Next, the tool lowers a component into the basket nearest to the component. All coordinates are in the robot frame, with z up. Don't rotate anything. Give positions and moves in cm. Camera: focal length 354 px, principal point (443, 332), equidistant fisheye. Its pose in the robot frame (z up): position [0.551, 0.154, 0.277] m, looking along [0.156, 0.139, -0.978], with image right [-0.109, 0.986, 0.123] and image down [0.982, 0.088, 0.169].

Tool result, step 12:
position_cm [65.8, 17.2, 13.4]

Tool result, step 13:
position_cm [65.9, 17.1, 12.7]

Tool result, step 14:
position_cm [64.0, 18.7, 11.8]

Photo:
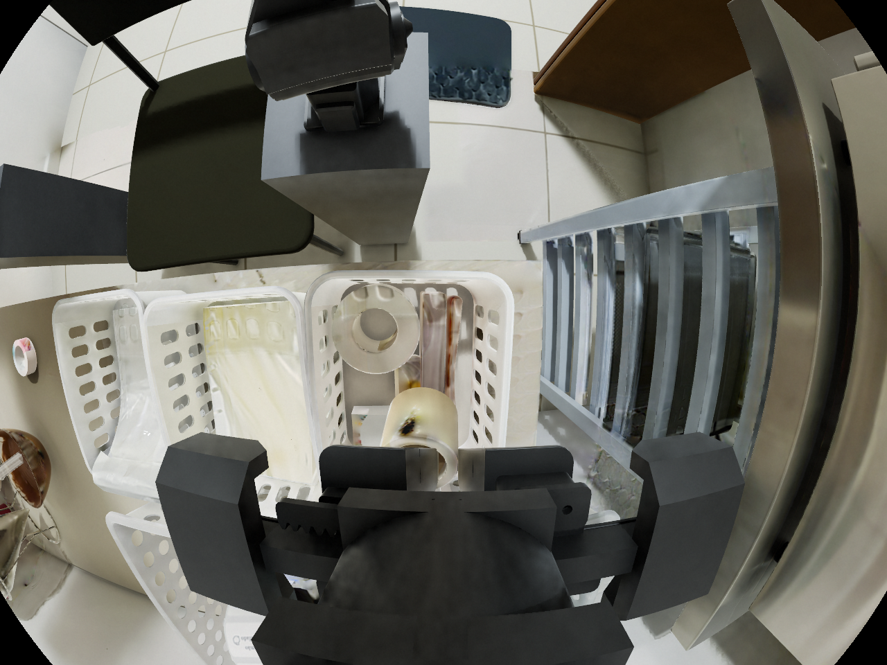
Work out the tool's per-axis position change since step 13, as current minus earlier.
[-1.9, 1.6, -0.9]

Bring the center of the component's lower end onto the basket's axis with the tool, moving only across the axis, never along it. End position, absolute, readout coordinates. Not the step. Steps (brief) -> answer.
Now at [64.0, 18.7, 11.8]
Move by [-0.1, -0.7, 0.0]
x: 64.0 - 0.1 = 63.9
y: 18.7 - 0.7 = 18.0
z: 11.8 + 0.0 = 11.8
Answer: [63.9, 18.0, 11.8]

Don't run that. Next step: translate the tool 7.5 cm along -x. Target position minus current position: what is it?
[-7.5, 0.0, 0.0]
